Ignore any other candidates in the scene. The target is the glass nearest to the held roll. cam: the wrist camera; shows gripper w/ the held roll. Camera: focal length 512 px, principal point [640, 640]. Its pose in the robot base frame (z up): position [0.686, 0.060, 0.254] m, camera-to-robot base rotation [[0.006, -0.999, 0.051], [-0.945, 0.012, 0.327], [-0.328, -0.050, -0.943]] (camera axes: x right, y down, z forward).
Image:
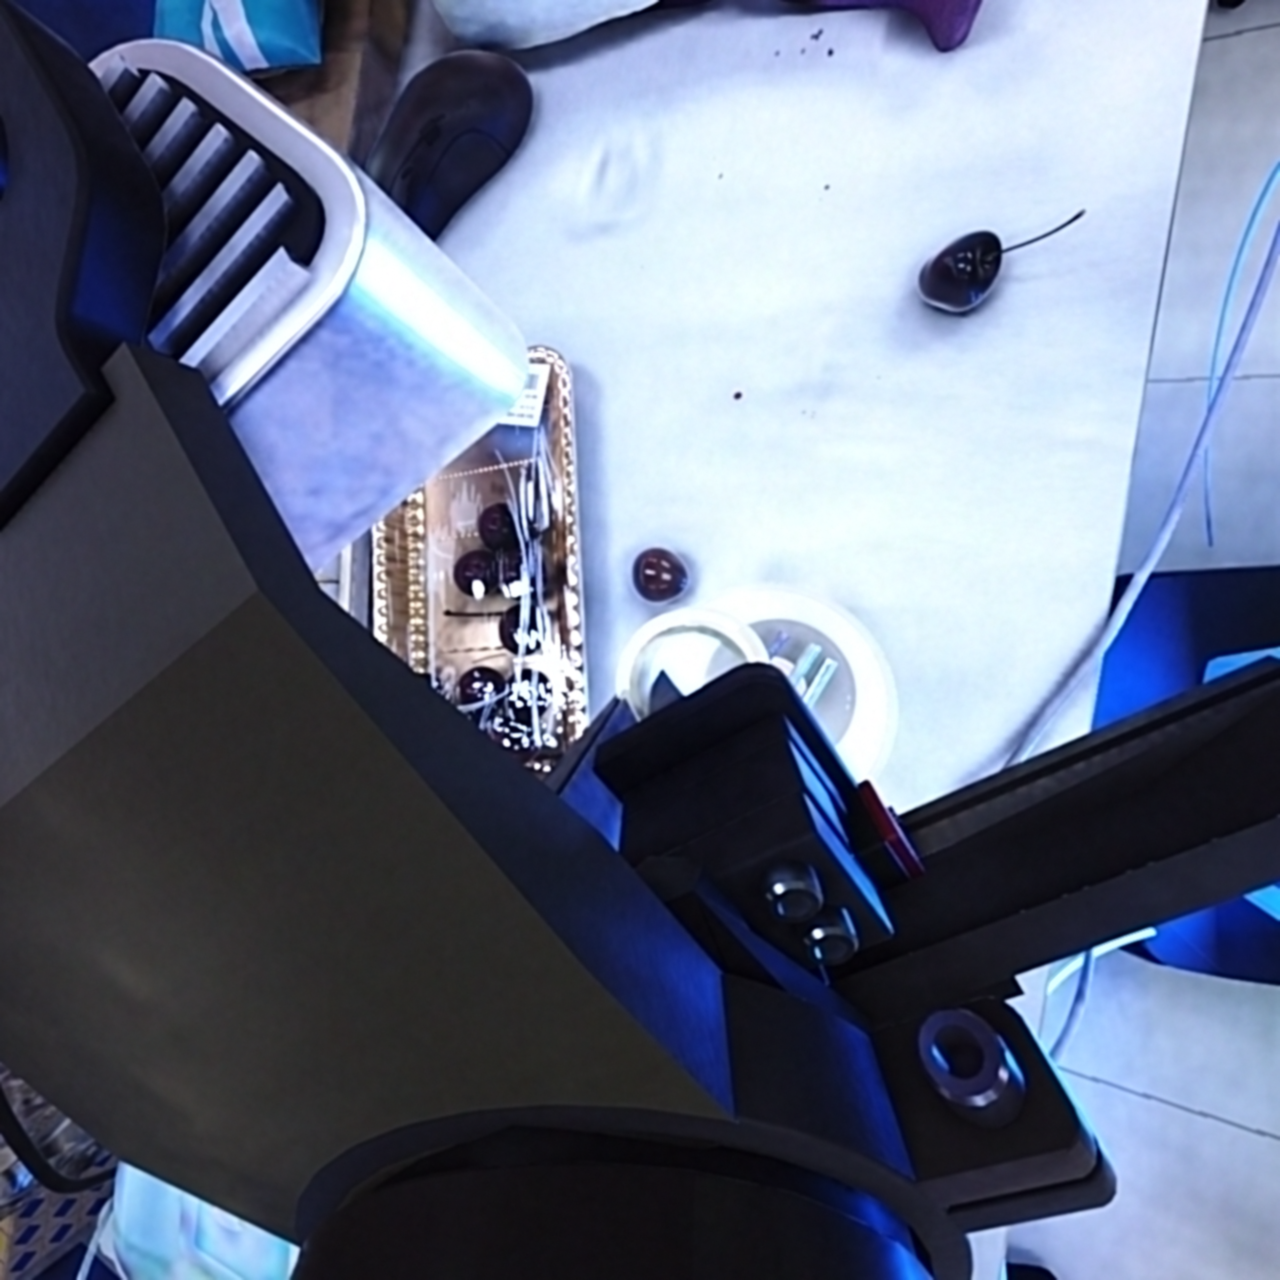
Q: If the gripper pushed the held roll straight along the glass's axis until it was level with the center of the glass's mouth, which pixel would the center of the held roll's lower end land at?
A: [710, 675]
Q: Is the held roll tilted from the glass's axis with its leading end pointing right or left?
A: left
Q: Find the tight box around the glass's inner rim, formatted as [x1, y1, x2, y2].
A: [646, 589, 886, 823]
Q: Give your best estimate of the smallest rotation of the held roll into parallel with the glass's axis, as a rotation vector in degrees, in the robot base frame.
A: [-5, 10, 0]
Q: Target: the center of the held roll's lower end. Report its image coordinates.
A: [699, 676]
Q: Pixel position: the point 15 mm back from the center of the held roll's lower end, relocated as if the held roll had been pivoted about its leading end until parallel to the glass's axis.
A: [687, 677]
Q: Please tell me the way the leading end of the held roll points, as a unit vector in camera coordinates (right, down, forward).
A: [0.24, -0.12, 0.96]
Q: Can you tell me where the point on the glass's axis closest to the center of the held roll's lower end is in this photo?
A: [750, 708]
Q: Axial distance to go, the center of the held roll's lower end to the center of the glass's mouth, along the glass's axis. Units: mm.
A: Hard to tell from nearly end-on: probably 4 to 22 mm. A side view would settle it.
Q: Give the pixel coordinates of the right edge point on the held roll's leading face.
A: [771, 675]
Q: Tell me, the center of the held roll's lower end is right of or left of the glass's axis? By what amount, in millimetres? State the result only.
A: left, 14.9 mm
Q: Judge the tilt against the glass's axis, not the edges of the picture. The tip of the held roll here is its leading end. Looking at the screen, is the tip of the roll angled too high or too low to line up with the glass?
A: Too high
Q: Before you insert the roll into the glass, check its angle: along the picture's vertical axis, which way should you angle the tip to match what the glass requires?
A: Down
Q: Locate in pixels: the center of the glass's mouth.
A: [756, 704]
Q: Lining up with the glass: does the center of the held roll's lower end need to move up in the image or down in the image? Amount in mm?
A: down, 9.2 mm
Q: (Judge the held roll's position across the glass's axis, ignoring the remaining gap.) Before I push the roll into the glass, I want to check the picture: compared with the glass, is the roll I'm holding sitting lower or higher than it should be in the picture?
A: higher
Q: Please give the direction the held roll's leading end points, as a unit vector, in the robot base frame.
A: [0.17, 0.09, -0.98]
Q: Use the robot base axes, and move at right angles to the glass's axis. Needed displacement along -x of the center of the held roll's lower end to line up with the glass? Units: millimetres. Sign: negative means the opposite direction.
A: 9.1
